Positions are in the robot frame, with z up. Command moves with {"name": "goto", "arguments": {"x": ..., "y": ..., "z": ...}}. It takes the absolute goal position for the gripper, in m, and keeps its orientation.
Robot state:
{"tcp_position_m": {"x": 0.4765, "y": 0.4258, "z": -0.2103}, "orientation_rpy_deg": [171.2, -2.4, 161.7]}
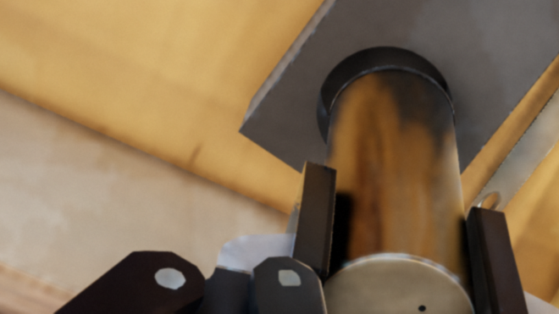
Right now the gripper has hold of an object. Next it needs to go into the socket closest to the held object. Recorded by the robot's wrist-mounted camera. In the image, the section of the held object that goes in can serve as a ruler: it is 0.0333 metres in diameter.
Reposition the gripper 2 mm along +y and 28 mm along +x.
{"name": "goto", "arguments": {"x": 0.5045, "y": 0.4278, "z": -0.2103}}
